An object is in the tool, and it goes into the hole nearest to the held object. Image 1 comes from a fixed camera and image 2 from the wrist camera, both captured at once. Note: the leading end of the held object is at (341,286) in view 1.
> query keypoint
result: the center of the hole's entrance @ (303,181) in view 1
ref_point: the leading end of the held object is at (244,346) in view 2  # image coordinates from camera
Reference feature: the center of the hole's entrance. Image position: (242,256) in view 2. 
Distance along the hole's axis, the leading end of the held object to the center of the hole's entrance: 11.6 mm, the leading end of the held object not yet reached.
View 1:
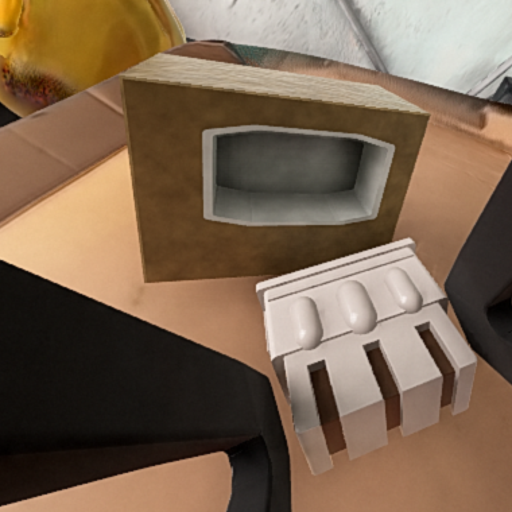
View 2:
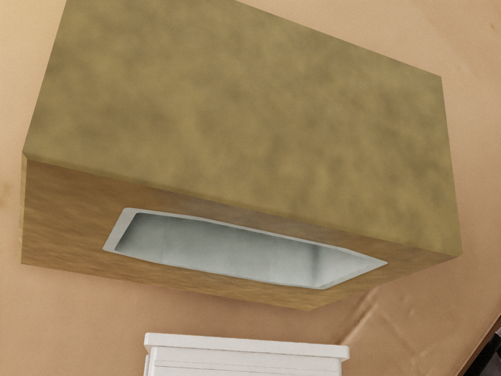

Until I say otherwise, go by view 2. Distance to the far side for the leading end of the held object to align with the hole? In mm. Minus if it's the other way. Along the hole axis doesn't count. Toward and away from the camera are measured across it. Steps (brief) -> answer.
View 2: leading end at (244,346), hole at (242,256)
View 1: leading end at (341,286), hole at (303,181)
Let g be the gap along the axis, d the offset away from view 2's camera, and s the offset to the right in view 2
s ≈ 1.6 mm
In view 2 it looks 20.1 mm out along the axis: 0.95 g + 0.31 d = 20.1
In view 1 it looks 31.3 mm out along the axis: 0.49 g + 0.87 d + 0.06 s = 31.3
Solving: g = 11.6 mm, d = 29.3 mm
=> -29.3

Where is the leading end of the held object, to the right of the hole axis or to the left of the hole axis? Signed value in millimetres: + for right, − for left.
1.6

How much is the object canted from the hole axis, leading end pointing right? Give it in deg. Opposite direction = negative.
-1

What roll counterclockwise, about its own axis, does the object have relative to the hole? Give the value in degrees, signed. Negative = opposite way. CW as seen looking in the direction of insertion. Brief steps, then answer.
Across its leading end, its midline runs from (148,339) to (337,352)
Matched to the hole, that would run from (151,335) to (326,355)
So it's rolled about 17° counterclockwise
=> 17

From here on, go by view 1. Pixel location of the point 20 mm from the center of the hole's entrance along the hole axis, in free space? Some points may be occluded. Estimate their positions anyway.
(319,224)

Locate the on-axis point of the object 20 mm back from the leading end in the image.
(367,350)

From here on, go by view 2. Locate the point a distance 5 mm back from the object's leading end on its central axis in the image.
(243,369)

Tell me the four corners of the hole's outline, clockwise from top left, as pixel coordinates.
(139,207), (383,259), (312,289), (111,253)

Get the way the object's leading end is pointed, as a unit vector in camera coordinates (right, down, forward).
[0.05, -0.90, 0.43]

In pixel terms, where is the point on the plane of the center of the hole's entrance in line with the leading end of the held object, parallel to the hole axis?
(247,295)

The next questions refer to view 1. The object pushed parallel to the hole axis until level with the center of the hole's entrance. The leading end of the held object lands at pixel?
(331,258)
